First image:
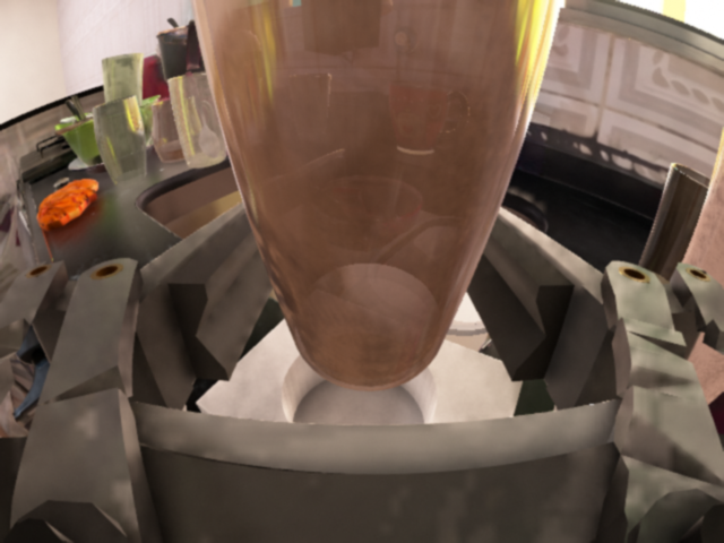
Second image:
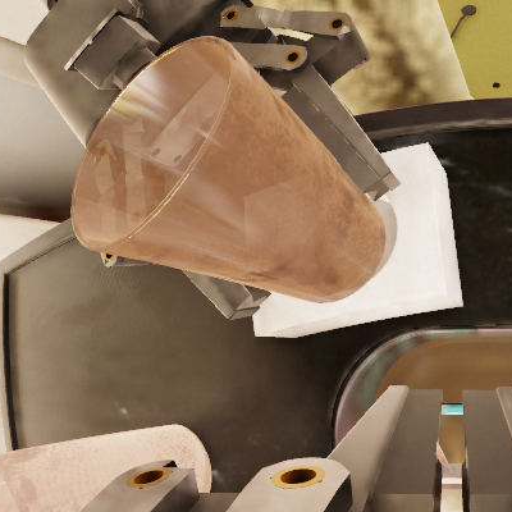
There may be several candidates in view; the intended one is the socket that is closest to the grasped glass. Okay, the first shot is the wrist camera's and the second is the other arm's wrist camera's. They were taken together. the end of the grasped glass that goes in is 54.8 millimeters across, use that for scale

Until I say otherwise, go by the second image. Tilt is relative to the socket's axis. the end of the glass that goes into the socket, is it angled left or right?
right
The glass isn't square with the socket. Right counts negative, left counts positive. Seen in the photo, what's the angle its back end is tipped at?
5°
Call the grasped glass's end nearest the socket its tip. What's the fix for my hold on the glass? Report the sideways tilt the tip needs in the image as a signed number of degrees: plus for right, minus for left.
-5°
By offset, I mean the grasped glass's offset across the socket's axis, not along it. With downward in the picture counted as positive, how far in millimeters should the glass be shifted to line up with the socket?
-11.8 mm
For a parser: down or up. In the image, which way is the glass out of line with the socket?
down
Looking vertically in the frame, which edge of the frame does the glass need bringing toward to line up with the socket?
The top edge
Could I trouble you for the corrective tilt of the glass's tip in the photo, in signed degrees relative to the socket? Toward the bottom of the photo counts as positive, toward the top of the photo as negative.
-8°
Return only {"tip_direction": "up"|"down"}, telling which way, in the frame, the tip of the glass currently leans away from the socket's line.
{"tip_direction": "down"}
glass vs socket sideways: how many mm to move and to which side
5.5 mm, left
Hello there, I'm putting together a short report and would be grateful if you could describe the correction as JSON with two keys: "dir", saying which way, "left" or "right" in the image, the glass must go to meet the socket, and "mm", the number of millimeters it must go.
{"dir": "left", "mm": 5.5}
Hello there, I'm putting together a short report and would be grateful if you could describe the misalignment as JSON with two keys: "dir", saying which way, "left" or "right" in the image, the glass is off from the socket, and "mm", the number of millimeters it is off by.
{"dir": "right", "mm": 5.5}
